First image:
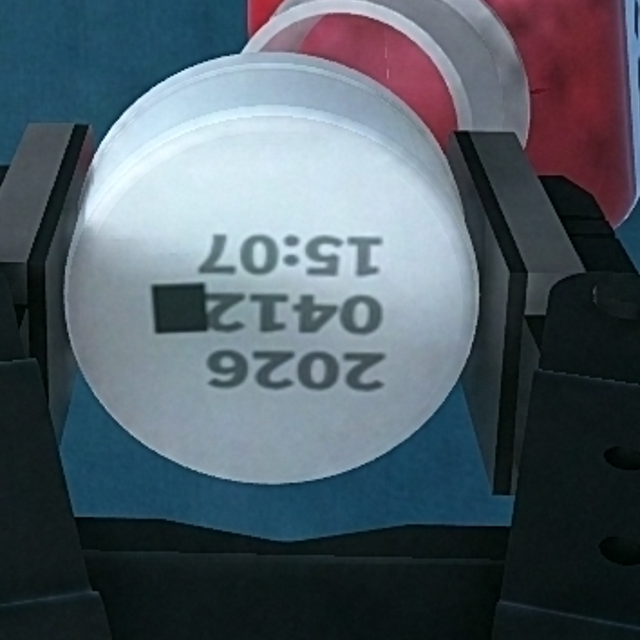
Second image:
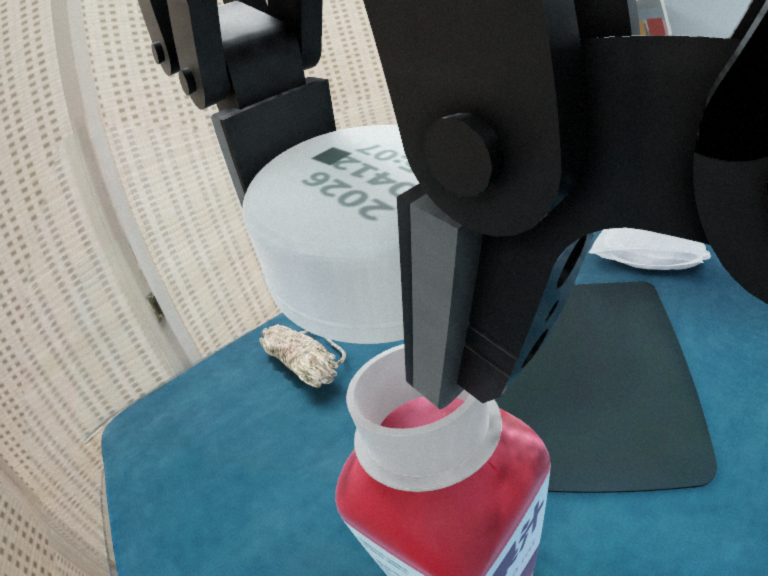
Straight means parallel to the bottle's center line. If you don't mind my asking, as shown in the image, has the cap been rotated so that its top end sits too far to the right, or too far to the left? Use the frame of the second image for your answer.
Its top end sits 7° too far to the right.
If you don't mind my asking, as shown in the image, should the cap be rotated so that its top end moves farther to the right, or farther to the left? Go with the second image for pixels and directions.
Its top end should move 7° farther to the left.
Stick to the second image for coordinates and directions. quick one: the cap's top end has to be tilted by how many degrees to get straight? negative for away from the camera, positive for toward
-23°
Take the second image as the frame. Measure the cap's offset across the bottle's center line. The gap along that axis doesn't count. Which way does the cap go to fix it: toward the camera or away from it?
Away from the camera, 5.1 mm.
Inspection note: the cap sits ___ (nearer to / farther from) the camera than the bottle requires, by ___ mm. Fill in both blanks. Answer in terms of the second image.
Nearer to, 5.1 mm
